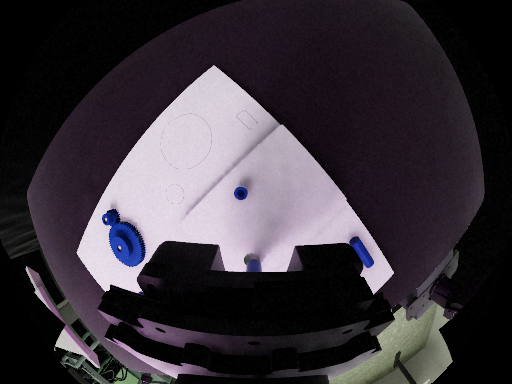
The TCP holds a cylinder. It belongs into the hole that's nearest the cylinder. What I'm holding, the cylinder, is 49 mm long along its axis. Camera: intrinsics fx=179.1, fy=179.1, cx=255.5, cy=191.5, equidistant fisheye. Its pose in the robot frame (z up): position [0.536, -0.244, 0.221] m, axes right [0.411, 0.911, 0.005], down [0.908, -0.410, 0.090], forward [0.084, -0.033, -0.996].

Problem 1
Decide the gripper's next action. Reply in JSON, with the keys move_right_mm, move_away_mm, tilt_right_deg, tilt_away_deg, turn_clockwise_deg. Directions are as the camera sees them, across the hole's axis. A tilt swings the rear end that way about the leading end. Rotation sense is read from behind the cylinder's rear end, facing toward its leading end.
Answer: {"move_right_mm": -2.3, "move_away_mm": -2.9, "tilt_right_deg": 0, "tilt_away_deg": 0, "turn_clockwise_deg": 0}
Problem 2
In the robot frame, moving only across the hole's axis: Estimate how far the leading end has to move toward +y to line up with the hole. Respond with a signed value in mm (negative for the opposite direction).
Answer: -1
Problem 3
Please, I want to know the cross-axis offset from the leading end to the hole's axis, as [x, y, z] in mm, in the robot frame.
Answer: [-3.7, -0.8, 0.0]
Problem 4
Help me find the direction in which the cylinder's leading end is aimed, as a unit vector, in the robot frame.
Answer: [-0.01, 0.00, -1.00]
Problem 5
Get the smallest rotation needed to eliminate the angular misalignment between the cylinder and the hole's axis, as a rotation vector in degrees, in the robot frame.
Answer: [0, -1, 0]
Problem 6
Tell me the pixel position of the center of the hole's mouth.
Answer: [251, 260]
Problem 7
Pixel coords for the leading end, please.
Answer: [254, 265]
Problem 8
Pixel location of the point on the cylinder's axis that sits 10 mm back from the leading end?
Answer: [254, 270]
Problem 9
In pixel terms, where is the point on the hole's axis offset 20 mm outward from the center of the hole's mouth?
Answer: [251, 269]
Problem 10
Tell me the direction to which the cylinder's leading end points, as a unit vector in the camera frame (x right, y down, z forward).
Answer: [-0.01, -0.10, 1.00]
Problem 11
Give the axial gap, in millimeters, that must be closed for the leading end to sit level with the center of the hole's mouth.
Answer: 6 mm
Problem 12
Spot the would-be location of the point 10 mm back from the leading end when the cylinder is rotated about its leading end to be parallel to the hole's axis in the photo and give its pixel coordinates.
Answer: [253, 270]
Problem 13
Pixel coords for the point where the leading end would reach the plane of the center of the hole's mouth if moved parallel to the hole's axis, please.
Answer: [254, 262]
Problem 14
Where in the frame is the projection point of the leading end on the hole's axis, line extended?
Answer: [251, 263]
